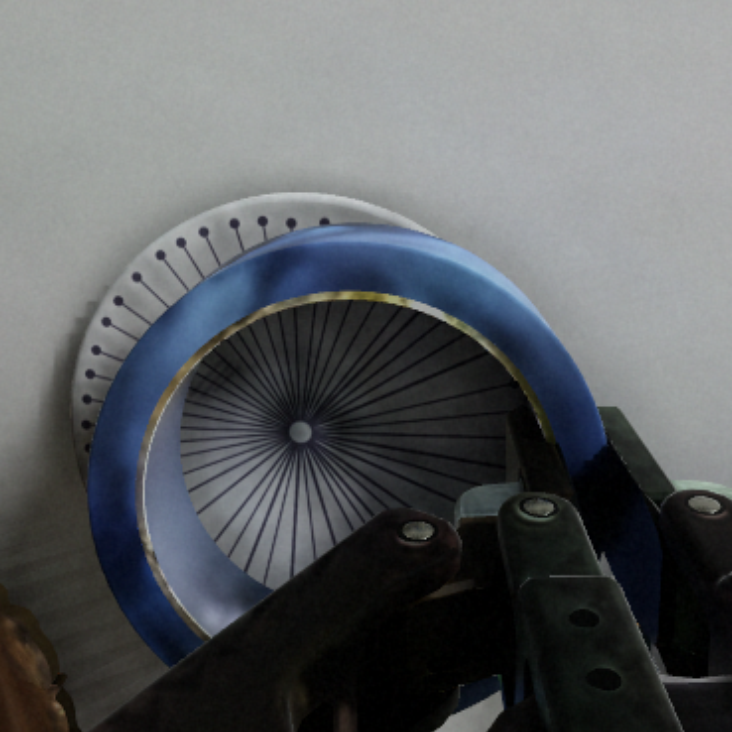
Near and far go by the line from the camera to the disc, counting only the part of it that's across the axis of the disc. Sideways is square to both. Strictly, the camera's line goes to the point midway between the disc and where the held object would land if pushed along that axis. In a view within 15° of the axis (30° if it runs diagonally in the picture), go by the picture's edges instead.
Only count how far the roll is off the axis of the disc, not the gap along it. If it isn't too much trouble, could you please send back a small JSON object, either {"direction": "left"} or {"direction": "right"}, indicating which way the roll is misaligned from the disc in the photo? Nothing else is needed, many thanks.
{"direction": "right"}
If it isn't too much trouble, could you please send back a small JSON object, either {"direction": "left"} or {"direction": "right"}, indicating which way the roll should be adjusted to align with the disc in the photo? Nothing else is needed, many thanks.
{"direction": "left"}
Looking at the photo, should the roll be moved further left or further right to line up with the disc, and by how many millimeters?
Further left, 12 mm
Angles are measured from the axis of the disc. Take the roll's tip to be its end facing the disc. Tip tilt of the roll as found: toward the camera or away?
As found, the tip is tilted 2° away from the camera.
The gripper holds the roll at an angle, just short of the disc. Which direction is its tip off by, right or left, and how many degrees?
Left, 4 degrees
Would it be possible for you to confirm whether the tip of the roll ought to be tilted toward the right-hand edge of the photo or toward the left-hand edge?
It ought to be tilted toward the right-hand edge.
